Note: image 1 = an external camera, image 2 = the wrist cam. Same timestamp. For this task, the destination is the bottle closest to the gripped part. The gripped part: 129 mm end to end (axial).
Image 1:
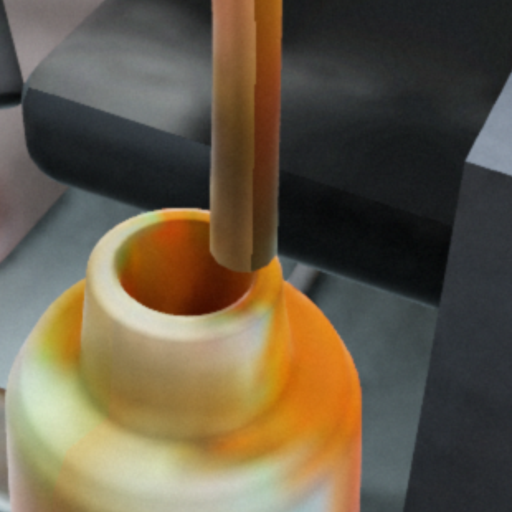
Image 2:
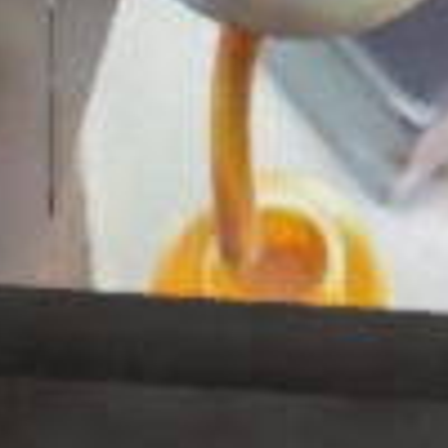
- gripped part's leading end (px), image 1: (244, 251)
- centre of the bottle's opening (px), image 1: (186, 266)
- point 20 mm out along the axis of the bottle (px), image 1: (183, 112)
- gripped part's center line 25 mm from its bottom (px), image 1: (230, 59)
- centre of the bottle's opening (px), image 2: (279, 254)
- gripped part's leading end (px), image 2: (238, 252)
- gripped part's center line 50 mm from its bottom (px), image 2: (258, 73)
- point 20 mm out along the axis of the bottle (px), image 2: (289, 209)
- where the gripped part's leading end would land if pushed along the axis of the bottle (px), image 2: (236, 262)
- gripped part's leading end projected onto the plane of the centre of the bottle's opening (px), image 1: (243, 287)

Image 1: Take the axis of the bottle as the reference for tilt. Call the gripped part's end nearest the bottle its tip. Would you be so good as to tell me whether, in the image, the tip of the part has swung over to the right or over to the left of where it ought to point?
It has swung 4° over to the right.

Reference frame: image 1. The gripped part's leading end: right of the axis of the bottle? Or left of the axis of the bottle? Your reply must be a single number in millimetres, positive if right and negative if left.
6.0

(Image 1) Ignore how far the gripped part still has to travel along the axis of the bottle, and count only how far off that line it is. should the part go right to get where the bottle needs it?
no

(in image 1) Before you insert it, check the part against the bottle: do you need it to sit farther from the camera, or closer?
Farther

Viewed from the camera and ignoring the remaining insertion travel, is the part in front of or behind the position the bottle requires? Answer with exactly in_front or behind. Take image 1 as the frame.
in_front

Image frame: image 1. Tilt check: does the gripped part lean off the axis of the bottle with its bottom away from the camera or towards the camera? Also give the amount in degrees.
away, 6°

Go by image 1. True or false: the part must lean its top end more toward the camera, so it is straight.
False

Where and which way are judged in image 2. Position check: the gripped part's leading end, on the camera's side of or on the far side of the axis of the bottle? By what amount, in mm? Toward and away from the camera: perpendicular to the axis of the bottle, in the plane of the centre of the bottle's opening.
camera's side, 2.4 mm

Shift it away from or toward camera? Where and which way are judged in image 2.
Away

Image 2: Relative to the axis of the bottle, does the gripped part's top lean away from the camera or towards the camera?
away

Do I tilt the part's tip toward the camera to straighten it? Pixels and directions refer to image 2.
No.
